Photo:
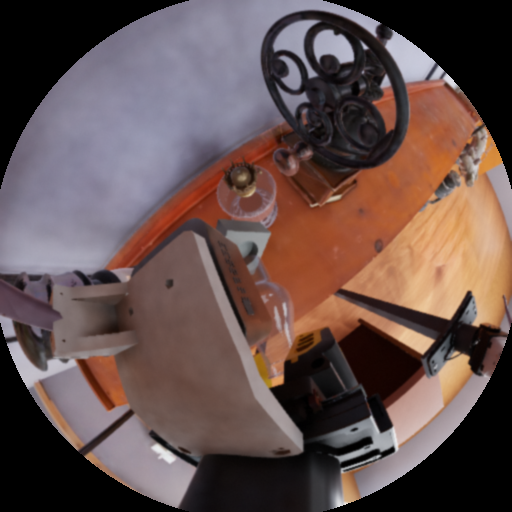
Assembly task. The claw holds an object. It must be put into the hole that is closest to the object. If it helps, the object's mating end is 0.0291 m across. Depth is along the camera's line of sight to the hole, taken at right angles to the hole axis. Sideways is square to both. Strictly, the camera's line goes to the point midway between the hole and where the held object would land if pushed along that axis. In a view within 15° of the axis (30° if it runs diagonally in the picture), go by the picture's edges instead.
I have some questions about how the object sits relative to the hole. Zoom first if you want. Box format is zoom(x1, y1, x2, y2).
zoom(180, 220, 350, 390)
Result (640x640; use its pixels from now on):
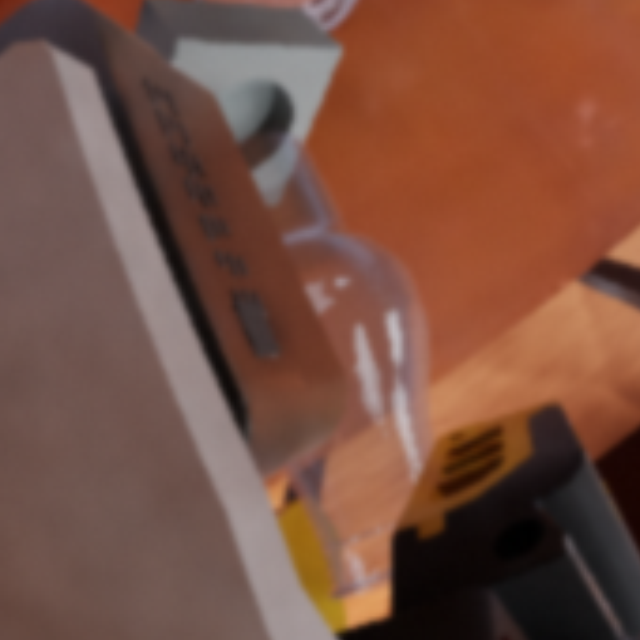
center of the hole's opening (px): (240, 131)
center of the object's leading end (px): (256, 164)
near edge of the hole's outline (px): (214, 96)
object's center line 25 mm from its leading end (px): (285, 245)
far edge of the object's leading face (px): (275, 187)
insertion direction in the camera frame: [-0.49, -0.59, 0.64]
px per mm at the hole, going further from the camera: 2.5
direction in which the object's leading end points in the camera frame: [-0.30, -0.76, 0.58]
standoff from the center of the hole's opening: 13 mm
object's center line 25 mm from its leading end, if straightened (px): (305, 228)
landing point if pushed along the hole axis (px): (234, 135)
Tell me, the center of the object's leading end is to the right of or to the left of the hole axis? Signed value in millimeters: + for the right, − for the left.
-2
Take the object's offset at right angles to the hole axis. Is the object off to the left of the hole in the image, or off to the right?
It's off to the left.
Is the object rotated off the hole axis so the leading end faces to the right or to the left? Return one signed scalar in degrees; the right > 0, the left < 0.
15
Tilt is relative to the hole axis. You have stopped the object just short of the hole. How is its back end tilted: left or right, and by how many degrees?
Left, 15°
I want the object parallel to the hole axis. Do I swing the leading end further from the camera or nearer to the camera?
further
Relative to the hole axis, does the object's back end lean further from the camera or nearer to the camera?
further
